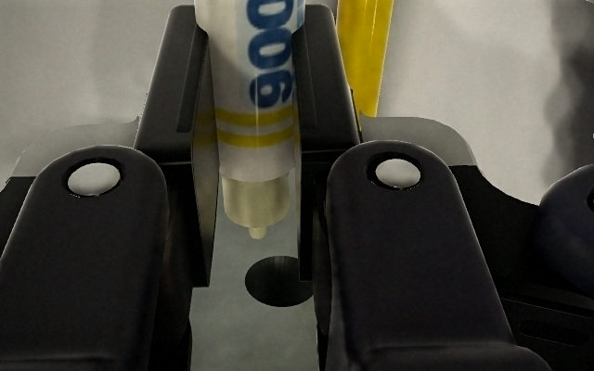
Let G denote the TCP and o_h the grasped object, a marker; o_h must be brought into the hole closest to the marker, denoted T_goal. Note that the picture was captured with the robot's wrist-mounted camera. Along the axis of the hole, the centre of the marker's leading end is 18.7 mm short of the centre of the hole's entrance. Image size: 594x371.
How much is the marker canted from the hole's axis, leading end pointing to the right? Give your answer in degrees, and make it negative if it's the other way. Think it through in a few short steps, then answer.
Leading end at [257, 236]
30 mm back along its center line: [253, 97]
If it were straight, that would be at [258, 88]
The difference has a component of 4.2 px to the left
At about 6.45 px/mm, that's 4.2 / 6.45 = 0.7 mm
Its back end leans asin(0.7 / 30) = 1° that way, so its leading end points to the right
=> +1

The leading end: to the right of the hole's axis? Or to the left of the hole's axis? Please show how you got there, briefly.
Leading end at [257, 236], hole at [281, 280]
Gap along the axis ≈ 18.7 mm
Pushed straight in, it lands at [257, 307]
Its miss has a component of 23.5 px to the left
Scale that way ≈ 4.78 px/mm
Offset = 23.5 / 4.78 = 4.9 mm
=> Left

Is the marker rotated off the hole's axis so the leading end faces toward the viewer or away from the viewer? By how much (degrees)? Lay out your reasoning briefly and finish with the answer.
Leading end at [257, 236]
30 mm back along its center line: [253, 97]
If it were straight, that would be at [258, 88]
The difference has a component of 8.0 px toward the viewer
At about 2.84 px/mm, that's 8.0 / 2.84 = 2.8 mm
Its back end leans asin(2.8 / 30) = 5° that way, so its leading end points away from the viewer
=> Away, 5 degrees

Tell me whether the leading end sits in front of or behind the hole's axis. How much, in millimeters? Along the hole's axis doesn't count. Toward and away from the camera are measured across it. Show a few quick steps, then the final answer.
Leading end at [257, 236], hole at [281, 280]
Gap along the axis ≈ 18.7 mm
Pushed straight in, it lands at [257, 307]
Its miss has a component of 28.0 px toward the viewer
Scale that way ≈ 3.42 px/mm
Offset = 28.0 / 3.42 = 8.2 mm
=> In front, 8.2 mm

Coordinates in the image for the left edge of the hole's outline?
[244, 279]

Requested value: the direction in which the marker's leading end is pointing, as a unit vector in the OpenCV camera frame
[-0.02, 0.77, 0.64]
